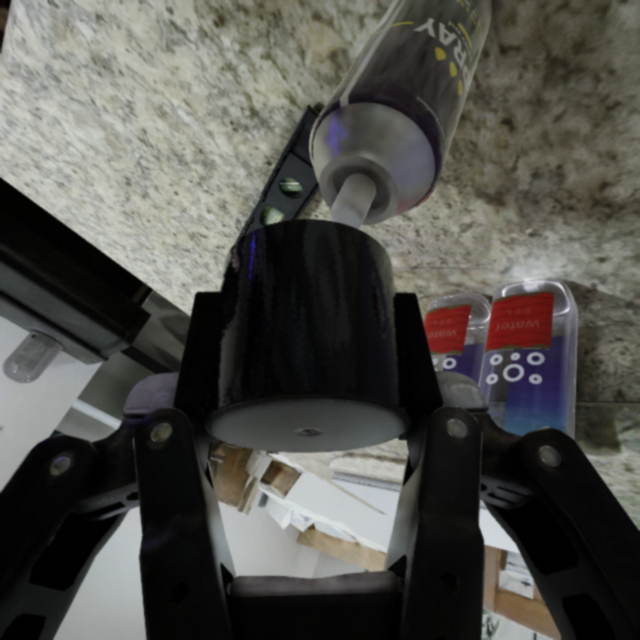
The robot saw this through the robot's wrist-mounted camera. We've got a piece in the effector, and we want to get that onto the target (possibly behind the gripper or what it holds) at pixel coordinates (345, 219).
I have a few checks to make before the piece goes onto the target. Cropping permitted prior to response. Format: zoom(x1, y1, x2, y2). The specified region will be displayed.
zoom(200, 140, 470, 410)
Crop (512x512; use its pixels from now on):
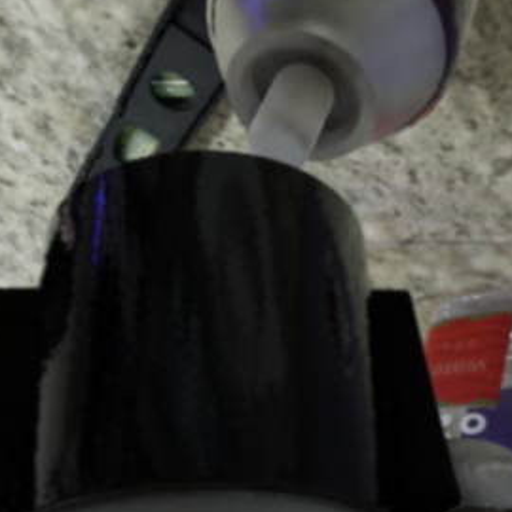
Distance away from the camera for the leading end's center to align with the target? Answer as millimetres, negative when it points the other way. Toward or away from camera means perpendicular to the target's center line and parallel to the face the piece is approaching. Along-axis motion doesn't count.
-1.4
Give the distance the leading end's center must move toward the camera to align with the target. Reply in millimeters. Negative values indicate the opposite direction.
1.4
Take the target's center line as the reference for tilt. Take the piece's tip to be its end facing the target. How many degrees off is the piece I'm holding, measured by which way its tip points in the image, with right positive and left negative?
-20.7°
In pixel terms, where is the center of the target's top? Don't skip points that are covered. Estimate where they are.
(276, 150)
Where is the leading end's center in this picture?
(204, 263)
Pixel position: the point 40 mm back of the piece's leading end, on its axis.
(206, 499)
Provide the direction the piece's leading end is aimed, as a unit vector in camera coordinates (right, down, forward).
[-0.02, -0.86, 0.50]
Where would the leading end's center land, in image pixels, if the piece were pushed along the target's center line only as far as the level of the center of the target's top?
(259, 148)
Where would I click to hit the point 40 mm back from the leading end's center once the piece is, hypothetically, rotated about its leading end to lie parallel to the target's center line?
(101, 480)
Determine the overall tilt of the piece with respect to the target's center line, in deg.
21.2 deg
